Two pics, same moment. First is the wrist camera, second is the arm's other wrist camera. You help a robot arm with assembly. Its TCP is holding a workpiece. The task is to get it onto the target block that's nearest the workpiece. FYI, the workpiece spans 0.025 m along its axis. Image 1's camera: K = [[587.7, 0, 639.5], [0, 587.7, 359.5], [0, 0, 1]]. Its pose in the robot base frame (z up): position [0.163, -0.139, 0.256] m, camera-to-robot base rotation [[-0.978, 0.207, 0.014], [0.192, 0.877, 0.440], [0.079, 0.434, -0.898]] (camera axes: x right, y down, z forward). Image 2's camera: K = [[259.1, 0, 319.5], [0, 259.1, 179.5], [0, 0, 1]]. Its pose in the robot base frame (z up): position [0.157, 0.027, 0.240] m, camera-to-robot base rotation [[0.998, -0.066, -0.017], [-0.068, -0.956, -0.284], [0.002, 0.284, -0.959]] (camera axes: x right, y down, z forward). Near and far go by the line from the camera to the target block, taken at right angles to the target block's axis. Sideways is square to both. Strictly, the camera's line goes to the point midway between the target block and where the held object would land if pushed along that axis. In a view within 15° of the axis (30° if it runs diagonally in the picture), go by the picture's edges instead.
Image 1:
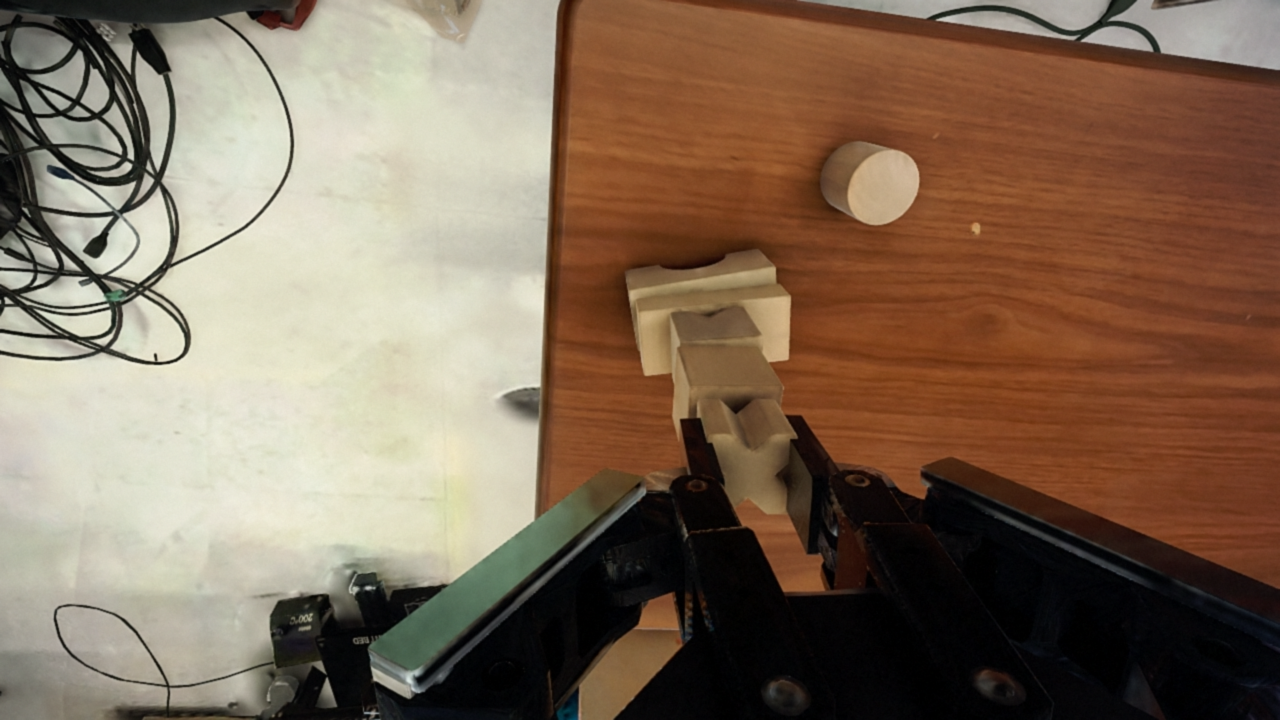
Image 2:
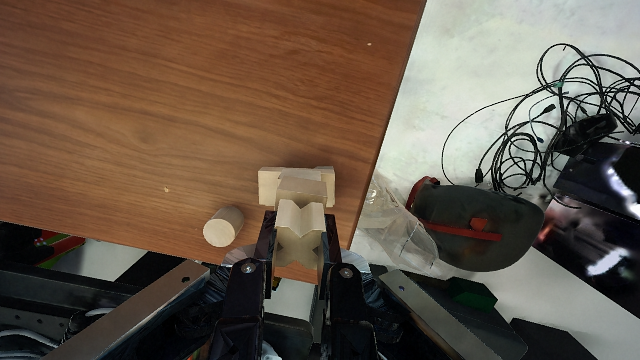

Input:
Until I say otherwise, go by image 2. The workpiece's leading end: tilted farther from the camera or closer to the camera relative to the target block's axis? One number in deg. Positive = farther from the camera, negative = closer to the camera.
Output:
-8
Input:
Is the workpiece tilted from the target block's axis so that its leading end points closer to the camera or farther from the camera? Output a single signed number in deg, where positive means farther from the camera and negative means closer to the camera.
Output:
-8
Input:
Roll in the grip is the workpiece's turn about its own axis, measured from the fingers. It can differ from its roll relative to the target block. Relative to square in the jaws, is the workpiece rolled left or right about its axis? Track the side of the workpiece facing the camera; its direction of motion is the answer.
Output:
Right
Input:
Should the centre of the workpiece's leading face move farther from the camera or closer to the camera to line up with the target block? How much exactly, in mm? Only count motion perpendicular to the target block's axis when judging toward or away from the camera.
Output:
Farther, 0.1 mm
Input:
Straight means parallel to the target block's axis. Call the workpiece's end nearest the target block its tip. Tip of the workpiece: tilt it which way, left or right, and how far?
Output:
4° to the right
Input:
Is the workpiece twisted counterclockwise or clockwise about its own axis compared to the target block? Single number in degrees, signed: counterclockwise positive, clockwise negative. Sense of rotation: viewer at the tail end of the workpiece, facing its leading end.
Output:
1
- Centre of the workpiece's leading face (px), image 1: (734, 434)
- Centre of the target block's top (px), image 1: (733, 427)
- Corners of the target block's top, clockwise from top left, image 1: (689, 386), (785, 386), (772, 464), (683, 466)
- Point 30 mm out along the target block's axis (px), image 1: (757, 487)
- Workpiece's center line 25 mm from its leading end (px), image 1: (750, 475)
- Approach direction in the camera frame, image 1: [-0.08, -0.43, 0.90]
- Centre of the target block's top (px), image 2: (298, 216)
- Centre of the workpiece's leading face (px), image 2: (299, 219)
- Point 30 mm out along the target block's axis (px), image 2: (293, 243)
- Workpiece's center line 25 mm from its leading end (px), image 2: (297, 249)
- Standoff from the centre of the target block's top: 4.2 mm
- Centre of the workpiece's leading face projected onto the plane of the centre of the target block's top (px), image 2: (299, 216)
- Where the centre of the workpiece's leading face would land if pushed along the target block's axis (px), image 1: (731, 427)
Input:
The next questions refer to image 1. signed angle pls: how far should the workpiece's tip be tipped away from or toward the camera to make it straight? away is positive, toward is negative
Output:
-9°
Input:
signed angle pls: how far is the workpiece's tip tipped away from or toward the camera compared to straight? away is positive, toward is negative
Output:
+9°
